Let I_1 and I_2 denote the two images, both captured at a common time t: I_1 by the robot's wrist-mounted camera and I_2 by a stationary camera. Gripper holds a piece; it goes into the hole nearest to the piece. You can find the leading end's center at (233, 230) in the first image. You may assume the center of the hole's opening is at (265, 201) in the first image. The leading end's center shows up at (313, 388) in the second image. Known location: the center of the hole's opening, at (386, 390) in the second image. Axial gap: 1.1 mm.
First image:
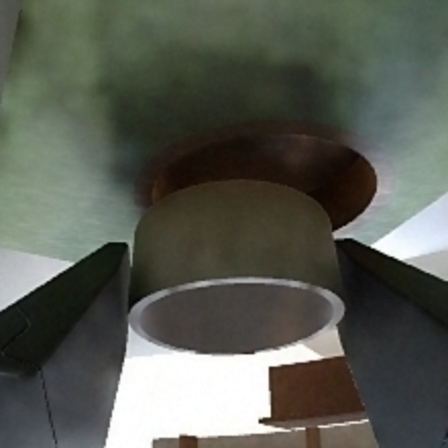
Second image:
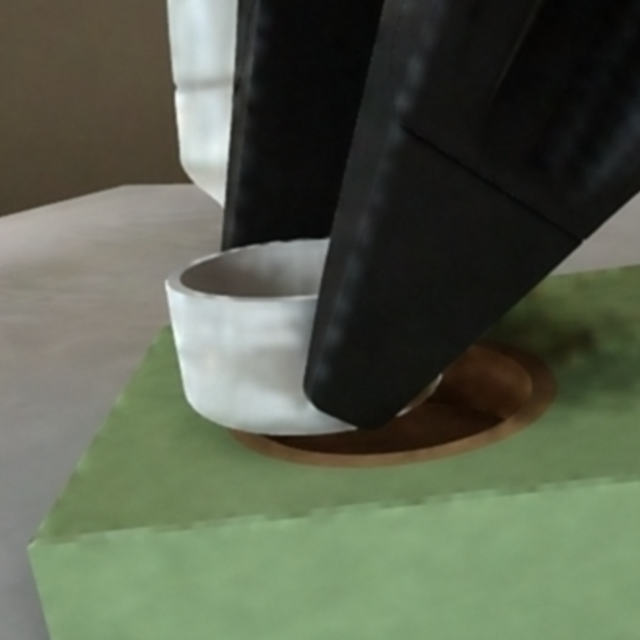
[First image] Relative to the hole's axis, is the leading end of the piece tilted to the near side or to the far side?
far side
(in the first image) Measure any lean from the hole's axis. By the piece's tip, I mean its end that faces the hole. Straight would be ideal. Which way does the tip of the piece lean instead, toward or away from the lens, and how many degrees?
Away from the lens, 3°
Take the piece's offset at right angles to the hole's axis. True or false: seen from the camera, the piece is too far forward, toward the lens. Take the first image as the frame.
False
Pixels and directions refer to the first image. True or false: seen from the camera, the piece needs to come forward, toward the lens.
True
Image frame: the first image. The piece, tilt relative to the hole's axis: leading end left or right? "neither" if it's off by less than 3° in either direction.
neither
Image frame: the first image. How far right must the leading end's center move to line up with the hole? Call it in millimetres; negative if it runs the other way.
6.3
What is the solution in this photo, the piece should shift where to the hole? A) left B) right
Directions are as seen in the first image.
B
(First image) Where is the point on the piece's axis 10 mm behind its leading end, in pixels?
(235, 276)
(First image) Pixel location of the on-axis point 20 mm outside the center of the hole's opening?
(271, 306)
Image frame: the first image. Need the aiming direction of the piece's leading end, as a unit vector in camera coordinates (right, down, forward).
[-0.01, -0.78, 0.63]
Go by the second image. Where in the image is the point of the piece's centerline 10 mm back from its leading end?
(308, 325)
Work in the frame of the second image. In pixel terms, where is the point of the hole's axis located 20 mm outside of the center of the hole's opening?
(369, 261)
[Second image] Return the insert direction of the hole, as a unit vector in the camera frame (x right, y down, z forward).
[0.15, 0.96, 0.25]
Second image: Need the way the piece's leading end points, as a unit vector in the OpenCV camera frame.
[0.09, 0.97, 0.24]
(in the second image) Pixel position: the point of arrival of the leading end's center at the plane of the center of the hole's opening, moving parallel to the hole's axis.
(314, 395)
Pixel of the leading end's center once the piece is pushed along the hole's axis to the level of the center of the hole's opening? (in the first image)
(233, 225)
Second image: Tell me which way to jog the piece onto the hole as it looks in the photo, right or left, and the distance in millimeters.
Right, 10.7 millimeters
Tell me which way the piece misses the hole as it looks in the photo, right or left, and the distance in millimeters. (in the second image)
Left, 10.7 millimeters
